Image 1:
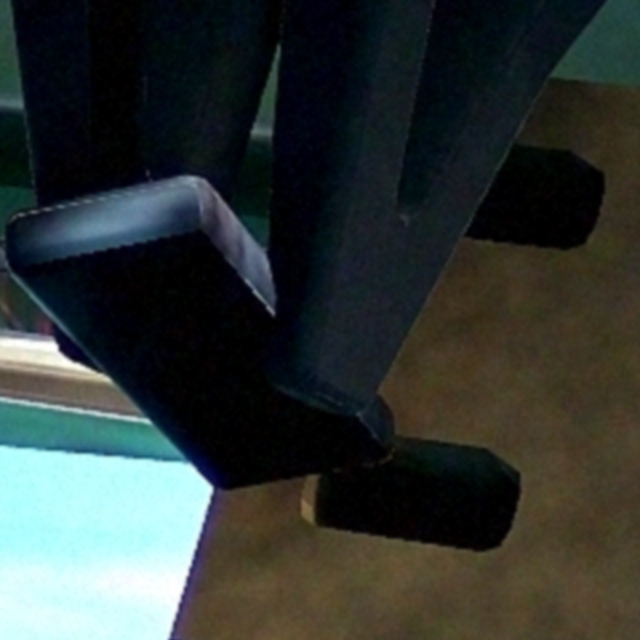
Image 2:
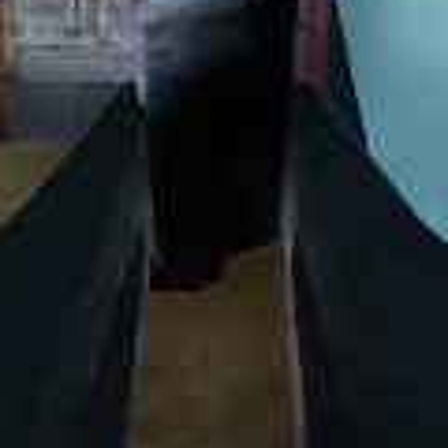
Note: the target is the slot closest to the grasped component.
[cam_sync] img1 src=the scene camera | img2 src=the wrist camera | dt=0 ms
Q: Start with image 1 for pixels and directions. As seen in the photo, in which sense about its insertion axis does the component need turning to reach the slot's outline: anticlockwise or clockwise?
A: clockwise
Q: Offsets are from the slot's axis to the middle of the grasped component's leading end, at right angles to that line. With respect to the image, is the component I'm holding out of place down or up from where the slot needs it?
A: up
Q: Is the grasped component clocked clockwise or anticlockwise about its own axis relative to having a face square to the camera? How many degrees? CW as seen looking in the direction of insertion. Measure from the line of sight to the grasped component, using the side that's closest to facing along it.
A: 35° clockwise
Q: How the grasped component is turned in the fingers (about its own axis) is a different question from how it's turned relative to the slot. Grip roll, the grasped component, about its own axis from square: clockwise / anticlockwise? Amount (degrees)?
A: 19° anticlockwise
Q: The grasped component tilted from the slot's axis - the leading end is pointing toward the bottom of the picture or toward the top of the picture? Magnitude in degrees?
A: 1° up
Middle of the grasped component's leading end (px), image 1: [306, 452]
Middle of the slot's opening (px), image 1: [411, 489]
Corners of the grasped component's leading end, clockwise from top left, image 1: [212, 439], [398, 404], [402, 466], [215, 500]
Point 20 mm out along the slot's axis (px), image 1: [330, 394]
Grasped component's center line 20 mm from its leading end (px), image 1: [222, 358]
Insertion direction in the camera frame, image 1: [0.38, 0.33, 0.86]
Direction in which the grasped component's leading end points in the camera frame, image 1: [0.37, 0.32, 0.87]
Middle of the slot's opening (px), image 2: [151, 256]
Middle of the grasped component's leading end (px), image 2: [216, 244]
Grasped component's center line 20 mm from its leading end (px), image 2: [216, 147]
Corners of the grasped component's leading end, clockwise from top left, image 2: [147, 243], [270, 207], [286, 245], [159, 283]
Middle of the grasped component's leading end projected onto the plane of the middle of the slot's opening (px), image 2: [216, 261]
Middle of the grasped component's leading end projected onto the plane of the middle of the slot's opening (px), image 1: [323, 471]
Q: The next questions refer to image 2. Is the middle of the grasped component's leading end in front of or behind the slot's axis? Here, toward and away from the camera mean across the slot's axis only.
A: In front
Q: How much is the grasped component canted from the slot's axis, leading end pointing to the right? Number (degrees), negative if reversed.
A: 1
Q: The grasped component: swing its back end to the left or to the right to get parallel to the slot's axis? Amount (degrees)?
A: 1° right
